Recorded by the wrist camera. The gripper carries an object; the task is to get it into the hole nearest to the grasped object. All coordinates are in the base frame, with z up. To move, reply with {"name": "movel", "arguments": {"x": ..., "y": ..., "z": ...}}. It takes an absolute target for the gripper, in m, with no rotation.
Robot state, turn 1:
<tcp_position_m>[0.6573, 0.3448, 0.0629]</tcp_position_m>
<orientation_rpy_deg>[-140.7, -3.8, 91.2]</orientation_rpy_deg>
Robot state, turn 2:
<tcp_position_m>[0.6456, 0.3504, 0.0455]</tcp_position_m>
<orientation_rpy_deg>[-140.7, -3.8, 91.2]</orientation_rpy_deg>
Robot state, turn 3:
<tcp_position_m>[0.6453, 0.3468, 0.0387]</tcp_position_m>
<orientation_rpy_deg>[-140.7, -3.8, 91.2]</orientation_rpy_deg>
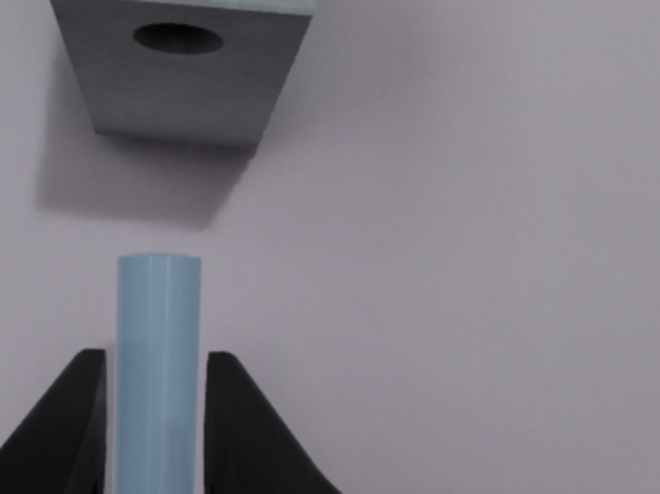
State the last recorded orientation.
[-140.7, -3.8, 91.2]

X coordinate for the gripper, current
0.6453 m

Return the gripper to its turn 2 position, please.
{"name": "movel", "arguments": {"x": 0.6456, "y": 0.3504, "z": 0.0455}}
